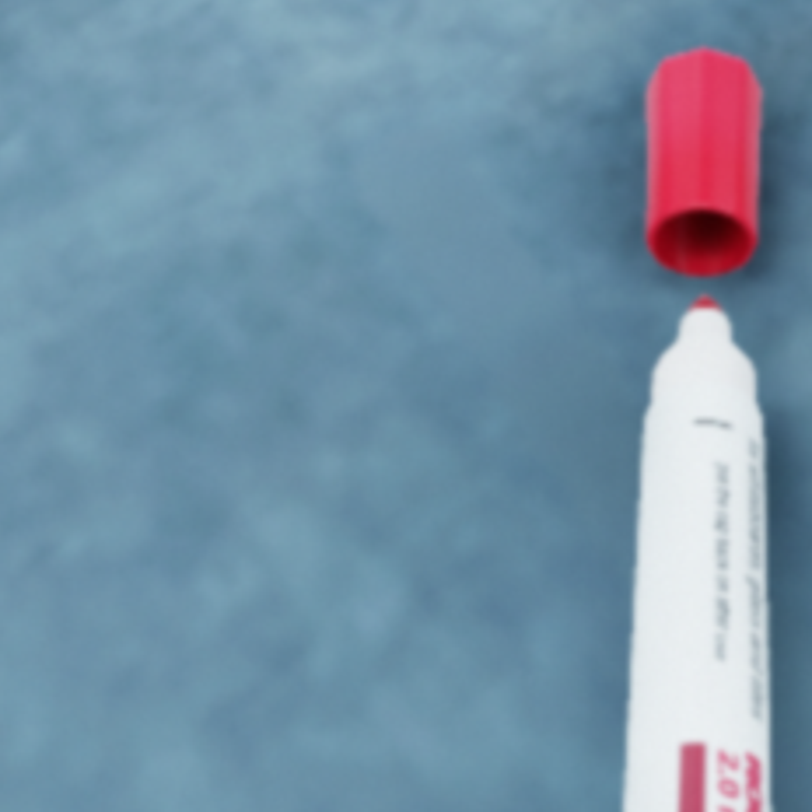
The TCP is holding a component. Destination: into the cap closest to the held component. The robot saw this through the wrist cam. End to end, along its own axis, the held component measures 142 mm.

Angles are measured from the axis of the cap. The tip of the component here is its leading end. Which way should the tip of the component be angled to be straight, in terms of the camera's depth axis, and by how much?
Toward the camera, 14.3°
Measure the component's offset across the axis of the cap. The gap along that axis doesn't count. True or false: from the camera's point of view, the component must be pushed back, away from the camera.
True
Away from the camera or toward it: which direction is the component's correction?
Away from the camera.
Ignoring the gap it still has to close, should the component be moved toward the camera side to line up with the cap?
No
